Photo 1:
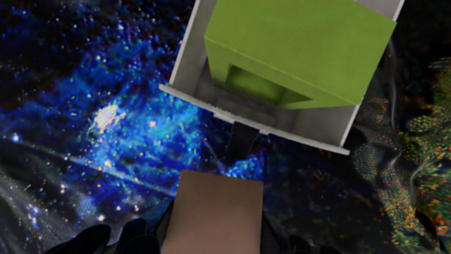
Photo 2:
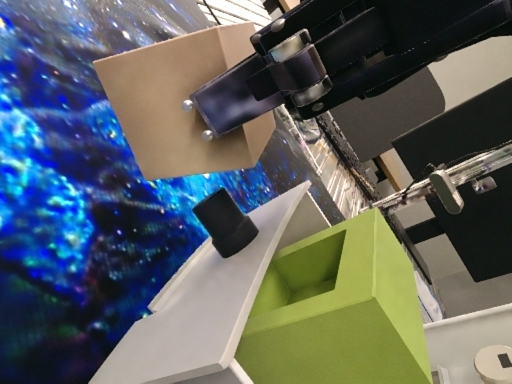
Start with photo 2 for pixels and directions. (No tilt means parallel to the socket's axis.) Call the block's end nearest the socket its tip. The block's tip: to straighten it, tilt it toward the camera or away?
Toward, by 22°.

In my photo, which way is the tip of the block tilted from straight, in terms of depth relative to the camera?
Away from the camera

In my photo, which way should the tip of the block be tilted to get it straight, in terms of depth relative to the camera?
Toward the camera

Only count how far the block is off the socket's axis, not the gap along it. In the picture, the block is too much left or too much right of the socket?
Too much right

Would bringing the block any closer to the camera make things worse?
No

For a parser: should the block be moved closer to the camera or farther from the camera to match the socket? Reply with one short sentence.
It should be moved closer to the camera.

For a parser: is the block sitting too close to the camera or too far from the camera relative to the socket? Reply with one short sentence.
It is too far from the camera.

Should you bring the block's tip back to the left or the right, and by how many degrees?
The right, 16°

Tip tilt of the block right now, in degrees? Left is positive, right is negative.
+16°

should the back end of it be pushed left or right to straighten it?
left
